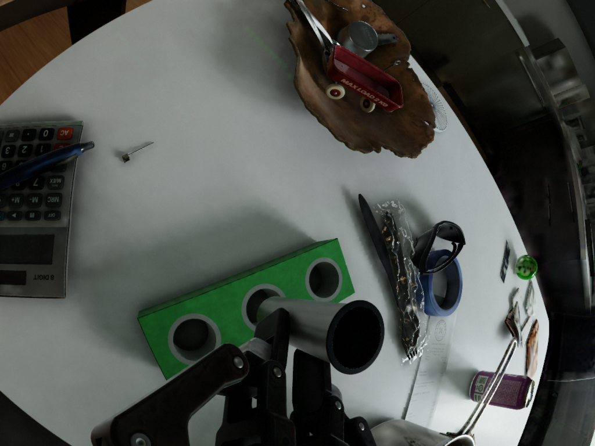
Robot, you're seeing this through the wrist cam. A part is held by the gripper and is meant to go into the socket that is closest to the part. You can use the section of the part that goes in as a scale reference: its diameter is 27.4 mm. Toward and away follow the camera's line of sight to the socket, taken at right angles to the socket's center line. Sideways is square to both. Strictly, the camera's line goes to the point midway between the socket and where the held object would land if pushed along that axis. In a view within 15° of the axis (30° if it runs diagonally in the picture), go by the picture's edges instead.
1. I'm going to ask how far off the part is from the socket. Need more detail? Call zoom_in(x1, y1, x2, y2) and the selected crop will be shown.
zoom_in(170, 180, 390, 400)
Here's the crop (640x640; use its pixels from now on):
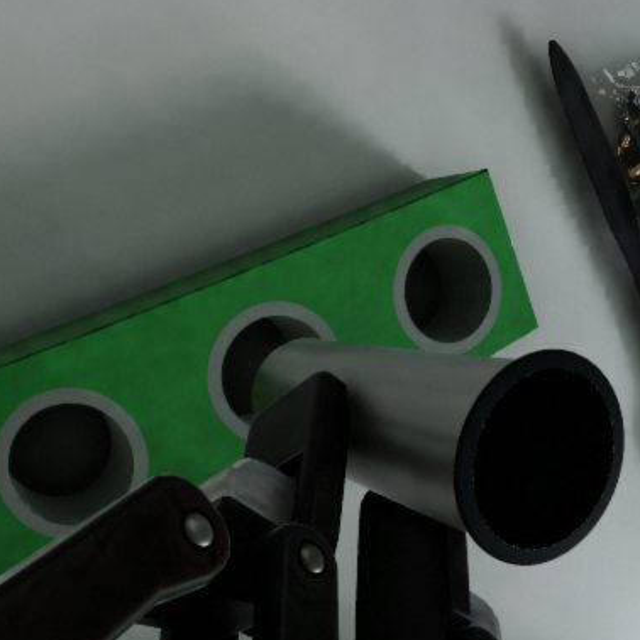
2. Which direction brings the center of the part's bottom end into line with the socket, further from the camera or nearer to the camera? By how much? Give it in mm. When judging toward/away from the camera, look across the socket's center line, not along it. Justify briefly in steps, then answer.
Leading end at (305, 395), socket at (277, 374)
Gap along the axis ≈ 31.4 mm
Pushed straight in, it lands at (254, 378)
Its miss has a component of 21.2 px nearer to the camera
Scale that way ≈ 3.49 px/mm
Offset = 21.2 / 3.49 = 6.1 mm
Answer: further, 6.1 mm
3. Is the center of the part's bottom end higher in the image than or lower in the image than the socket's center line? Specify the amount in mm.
lower, 3.0 mm
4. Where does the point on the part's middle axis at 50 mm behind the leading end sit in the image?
(427, 429)
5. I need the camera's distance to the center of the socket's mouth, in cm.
22.3 cm
